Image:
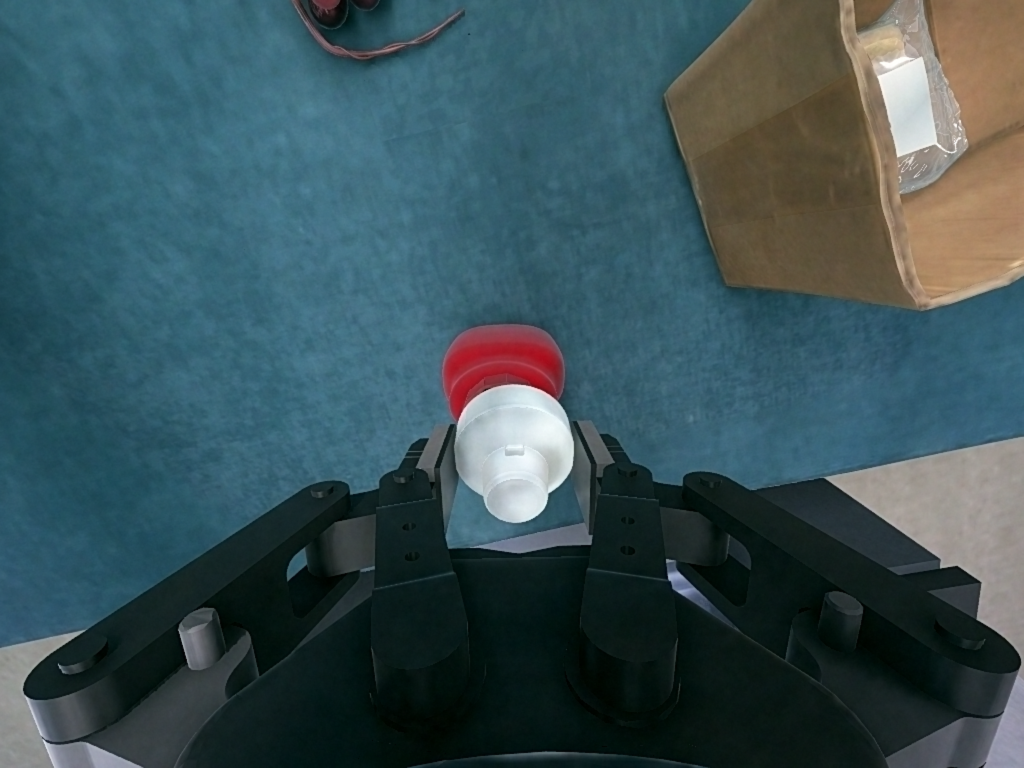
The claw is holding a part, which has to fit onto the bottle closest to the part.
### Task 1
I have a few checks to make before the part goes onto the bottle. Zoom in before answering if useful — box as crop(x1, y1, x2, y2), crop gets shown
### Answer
crop(410, 320, 630, 540)
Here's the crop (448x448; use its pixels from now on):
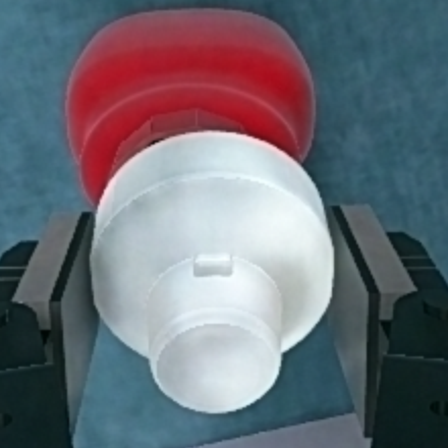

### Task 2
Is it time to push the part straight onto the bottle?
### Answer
Not yet. Swing the part's back end 12° toward the viewer, pivoting on its leading end. Shift the part 3.8 mm to the left and 3.1 mm away from the viewer. Then guide it straight on.
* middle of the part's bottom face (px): [210, 229]
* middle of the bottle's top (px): [190, 211]
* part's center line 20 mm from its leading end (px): [213, 301]
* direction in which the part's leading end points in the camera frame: [-0.02, -0.48, 0.88]
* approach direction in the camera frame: [-0.02, -0.28, 0.96]
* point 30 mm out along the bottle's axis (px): [190, 276]
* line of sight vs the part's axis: 35°
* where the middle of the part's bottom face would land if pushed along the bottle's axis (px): [208, 196]
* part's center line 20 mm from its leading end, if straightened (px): [212, 278]
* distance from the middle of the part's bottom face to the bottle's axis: 4.9 mm
